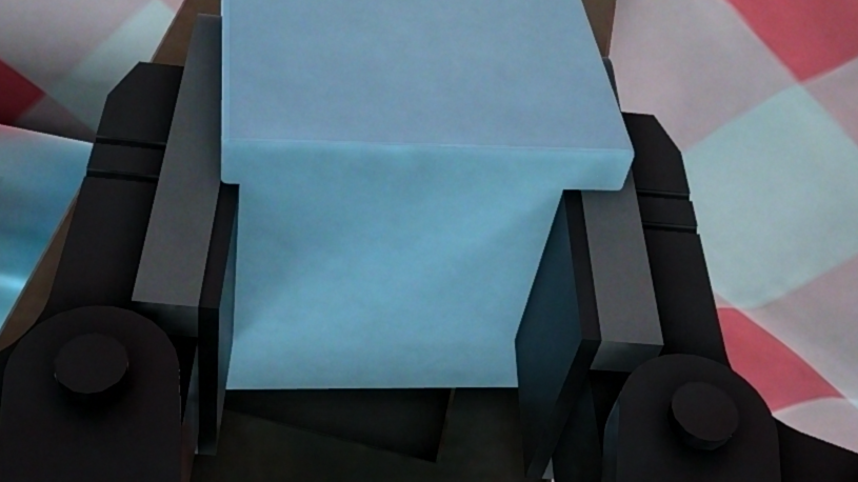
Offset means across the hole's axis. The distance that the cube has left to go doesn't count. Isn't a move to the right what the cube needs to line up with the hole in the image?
No

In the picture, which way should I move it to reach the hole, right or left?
left

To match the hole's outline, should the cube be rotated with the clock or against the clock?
with

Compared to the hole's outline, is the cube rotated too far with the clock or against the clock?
against

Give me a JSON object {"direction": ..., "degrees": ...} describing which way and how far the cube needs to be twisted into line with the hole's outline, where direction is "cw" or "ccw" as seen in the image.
{"direction": "cw", "degrees": 18}

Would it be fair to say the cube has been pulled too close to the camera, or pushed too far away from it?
pushed

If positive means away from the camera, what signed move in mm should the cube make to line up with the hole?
-1 mm

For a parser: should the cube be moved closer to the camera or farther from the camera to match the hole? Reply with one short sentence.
It should be moved closer to the camera.

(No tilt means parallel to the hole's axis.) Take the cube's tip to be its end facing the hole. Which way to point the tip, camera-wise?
Away from the camera.

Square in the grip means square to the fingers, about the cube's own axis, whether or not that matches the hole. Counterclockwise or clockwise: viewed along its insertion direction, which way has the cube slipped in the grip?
It has slipped counterclockwise in the grip.

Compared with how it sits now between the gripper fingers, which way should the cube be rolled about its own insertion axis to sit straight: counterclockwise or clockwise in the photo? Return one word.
clockwise

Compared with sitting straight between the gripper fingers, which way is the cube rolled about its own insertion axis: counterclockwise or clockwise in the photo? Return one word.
counterclockwise
